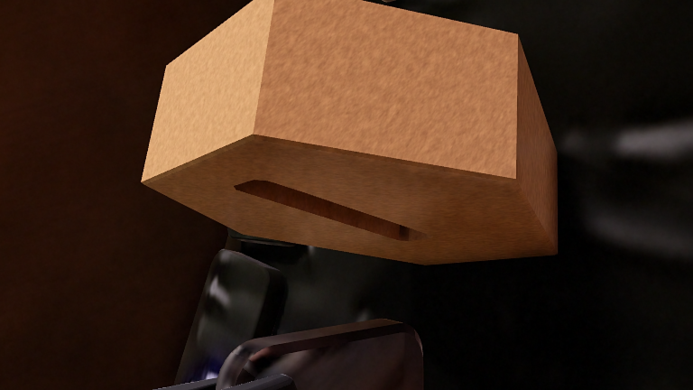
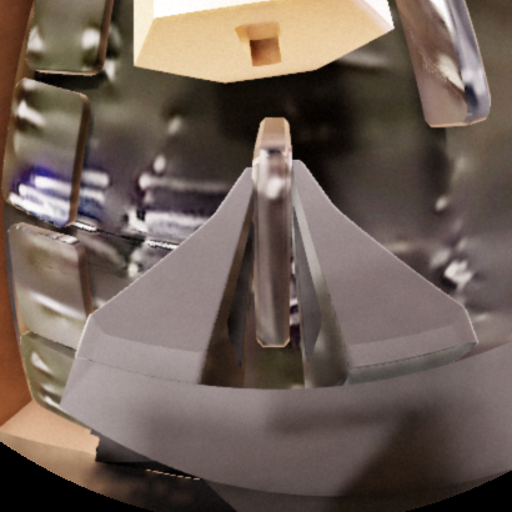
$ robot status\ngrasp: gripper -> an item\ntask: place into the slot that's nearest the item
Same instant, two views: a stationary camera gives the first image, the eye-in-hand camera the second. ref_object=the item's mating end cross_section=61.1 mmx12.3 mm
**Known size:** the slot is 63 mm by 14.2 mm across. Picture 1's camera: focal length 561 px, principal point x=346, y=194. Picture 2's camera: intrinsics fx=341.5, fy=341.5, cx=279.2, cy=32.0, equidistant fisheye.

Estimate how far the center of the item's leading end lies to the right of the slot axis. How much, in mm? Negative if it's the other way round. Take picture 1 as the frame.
0.2
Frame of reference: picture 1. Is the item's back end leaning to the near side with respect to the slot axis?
No
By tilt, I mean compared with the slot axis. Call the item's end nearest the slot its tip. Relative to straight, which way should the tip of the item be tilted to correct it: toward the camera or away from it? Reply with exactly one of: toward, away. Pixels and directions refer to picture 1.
away
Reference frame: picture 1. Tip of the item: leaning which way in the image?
Left
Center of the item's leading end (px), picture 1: x=331, y=329
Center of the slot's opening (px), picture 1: x=343, y=214
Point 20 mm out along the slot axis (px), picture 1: x=335, y=288
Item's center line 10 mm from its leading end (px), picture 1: x=331, y=369
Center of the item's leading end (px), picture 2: x=273, y=128
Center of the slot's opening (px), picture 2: x=263, y=48
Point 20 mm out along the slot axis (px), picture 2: x=270, y=100
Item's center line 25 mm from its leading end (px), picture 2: x=274, y=189
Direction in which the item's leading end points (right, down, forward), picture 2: [0.00, -1.00, 0.05]
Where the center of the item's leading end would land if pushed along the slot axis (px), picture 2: x=262, y=49
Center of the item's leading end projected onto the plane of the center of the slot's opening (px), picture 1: x=343, y=215
